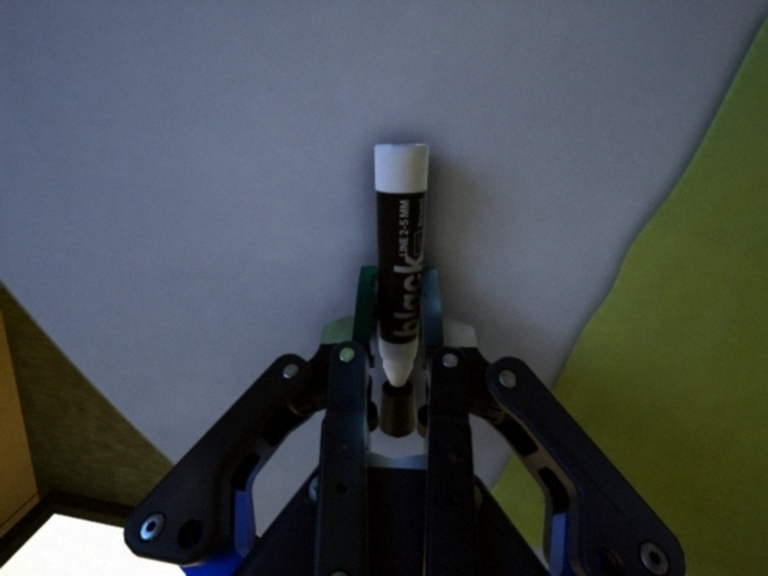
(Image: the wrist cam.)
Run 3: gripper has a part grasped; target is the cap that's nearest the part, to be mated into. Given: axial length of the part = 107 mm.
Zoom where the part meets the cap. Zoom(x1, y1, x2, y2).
zoom(350, 290, 480, 420)
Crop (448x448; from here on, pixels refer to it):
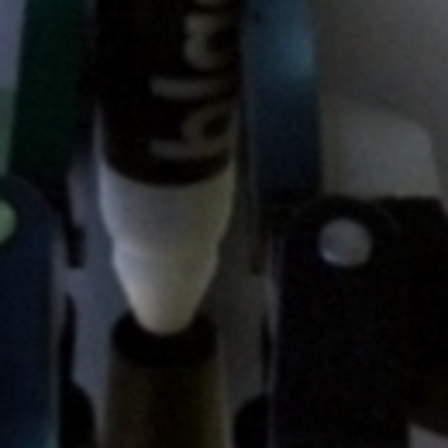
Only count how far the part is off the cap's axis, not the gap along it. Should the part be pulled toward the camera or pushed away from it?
pulled
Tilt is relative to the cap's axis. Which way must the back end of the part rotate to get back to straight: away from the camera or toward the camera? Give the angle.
Away from the camera, 4°
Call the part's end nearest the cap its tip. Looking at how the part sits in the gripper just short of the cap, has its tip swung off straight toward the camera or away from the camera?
Its tip has swung 4° away from the camera.
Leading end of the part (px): (163, 313)
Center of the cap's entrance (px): (164, 336)
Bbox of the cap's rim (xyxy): [113, 305, 215, 370]
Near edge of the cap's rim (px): (164, 371)
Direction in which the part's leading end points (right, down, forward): [0.01, 0.90, 0.43]
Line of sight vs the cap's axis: 52°
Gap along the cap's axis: 0.27 cm
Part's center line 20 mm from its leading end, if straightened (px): (165, 193)
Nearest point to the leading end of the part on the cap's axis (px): (164, 320)
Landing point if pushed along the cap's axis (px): (163, 329)
